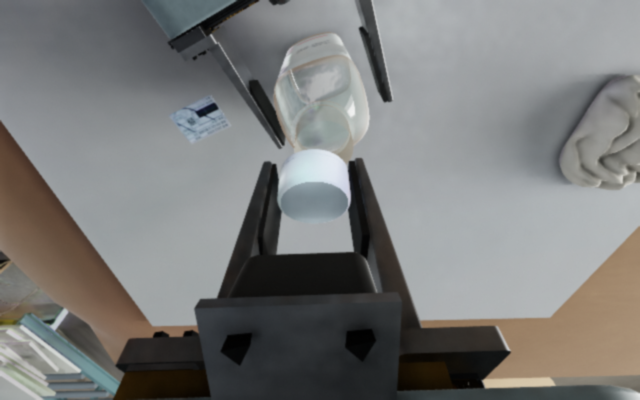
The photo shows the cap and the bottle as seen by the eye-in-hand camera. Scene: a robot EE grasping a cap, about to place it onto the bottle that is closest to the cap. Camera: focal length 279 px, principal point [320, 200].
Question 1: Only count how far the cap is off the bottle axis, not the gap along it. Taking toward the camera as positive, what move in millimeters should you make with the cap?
10.8 mm
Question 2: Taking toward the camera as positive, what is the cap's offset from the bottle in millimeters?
-10.8 mm
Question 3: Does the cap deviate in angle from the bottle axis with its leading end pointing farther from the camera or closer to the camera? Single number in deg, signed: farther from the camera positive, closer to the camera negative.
-13
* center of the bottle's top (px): [324, 149]
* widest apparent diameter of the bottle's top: 59 px
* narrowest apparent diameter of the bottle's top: 53 px
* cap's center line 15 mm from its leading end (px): [314, 196]
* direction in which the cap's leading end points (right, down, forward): [-0.02, -0.78, 0.63]
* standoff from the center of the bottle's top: 9.4 mm
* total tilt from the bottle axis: 13°
